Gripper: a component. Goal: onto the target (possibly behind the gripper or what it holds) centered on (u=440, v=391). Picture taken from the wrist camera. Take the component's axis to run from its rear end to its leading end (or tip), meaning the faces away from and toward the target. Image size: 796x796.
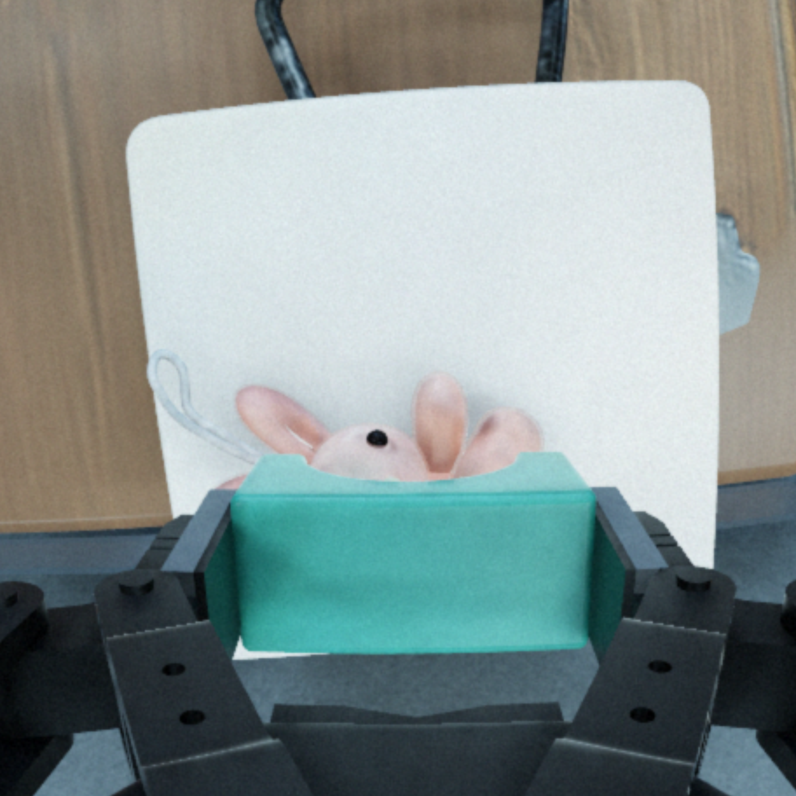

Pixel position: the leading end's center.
[412, 522]

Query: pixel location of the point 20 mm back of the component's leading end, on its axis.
[413, 558]

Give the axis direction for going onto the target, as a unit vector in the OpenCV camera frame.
[0.02, -0.21, 0.98]

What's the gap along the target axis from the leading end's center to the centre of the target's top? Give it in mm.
Can't tell exactly from nearly end-on: about 45 to 67 mm. A look from the side would help.

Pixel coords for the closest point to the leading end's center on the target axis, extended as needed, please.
[451, 452]

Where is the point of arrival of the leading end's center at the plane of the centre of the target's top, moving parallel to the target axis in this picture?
[410, 446]

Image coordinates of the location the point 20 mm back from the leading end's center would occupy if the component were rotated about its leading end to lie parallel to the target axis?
[413, 565]

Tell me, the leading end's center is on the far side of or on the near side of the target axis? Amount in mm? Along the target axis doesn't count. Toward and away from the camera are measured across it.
13.8 mm to the far side

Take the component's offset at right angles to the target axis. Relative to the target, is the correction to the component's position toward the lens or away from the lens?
Toward the lens

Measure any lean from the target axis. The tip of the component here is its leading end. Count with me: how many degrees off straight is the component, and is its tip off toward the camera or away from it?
3 degrees, away from the camera.

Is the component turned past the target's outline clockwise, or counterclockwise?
clockwise

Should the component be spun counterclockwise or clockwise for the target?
Counterclockwise

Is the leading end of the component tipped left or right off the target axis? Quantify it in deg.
0°
